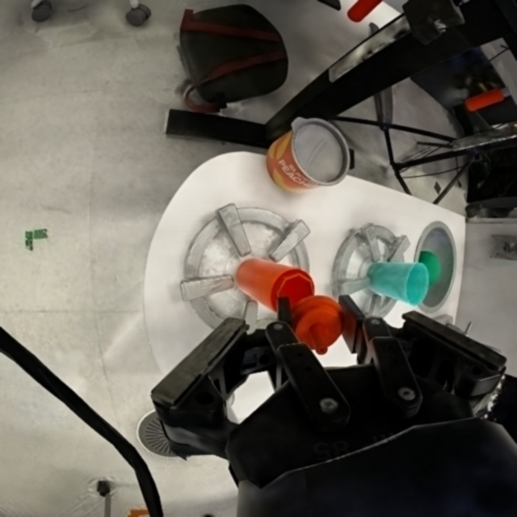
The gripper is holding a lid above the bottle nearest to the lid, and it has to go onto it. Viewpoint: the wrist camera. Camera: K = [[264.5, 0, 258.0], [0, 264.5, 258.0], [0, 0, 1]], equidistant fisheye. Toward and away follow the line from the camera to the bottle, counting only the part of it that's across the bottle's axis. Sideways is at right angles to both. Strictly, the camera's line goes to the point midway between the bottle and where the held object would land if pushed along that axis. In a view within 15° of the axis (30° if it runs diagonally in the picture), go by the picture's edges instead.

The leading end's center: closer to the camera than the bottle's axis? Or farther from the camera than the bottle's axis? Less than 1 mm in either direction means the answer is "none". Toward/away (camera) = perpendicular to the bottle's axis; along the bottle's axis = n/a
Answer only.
Farther

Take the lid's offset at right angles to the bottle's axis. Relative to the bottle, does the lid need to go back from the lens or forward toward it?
Forward toward the lens, 6.4 mm.
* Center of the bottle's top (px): [296, 295]
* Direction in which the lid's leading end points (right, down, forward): [0.05, -0.26, 0.96]
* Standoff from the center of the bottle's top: 22.5 mm

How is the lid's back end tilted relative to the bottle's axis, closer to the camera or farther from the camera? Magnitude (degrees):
Closer, 18°

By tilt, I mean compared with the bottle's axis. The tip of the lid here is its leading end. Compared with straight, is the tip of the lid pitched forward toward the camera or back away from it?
The tip is pitched back away from the camera.
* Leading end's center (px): [315, 320]
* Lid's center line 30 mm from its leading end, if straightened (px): [347, 336]
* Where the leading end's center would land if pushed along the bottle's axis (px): [297, 311]

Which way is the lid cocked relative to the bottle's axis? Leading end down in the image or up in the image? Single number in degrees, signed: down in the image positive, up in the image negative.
-20
